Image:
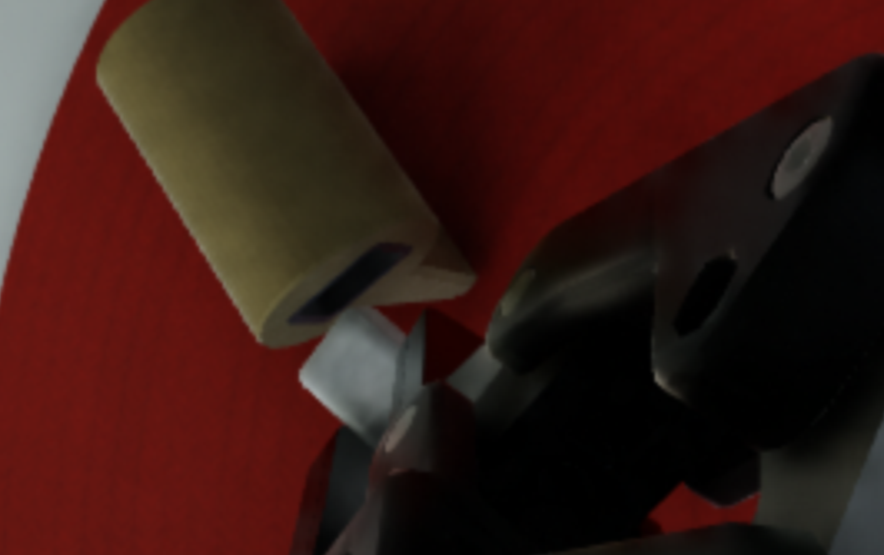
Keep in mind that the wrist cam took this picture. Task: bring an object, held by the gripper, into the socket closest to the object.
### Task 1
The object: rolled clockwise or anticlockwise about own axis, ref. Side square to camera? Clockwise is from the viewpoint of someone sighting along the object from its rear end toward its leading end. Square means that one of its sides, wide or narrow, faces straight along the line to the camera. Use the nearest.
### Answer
anticlockwise
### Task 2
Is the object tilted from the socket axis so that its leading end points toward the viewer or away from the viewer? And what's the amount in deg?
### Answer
1° away
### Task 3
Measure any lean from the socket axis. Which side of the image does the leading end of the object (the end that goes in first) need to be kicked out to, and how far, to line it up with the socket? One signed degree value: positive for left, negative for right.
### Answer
-14°
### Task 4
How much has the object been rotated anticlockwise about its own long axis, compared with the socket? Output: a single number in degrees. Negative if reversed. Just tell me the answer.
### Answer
-2
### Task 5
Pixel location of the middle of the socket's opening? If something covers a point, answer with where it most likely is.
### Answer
[351, 284]
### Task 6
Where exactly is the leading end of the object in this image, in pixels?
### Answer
[331, 339]
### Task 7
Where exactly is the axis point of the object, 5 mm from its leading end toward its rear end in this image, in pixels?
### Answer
[360, 364]
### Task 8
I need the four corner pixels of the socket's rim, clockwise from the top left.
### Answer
[295, 316], [372, 249], [405, 253], [331, 316]
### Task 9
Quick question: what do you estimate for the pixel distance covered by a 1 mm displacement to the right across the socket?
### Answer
7.8
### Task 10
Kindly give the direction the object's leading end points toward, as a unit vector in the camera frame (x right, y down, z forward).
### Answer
[-0.76, -0.58, 0.30]
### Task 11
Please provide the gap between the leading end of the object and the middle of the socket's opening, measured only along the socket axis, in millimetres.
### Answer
5
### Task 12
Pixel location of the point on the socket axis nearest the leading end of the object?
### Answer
[370, 312]
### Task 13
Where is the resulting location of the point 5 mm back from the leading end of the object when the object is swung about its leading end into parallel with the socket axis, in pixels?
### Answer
[352, 370]
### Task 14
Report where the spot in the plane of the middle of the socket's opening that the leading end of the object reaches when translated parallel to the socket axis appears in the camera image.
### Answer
[313, 310]
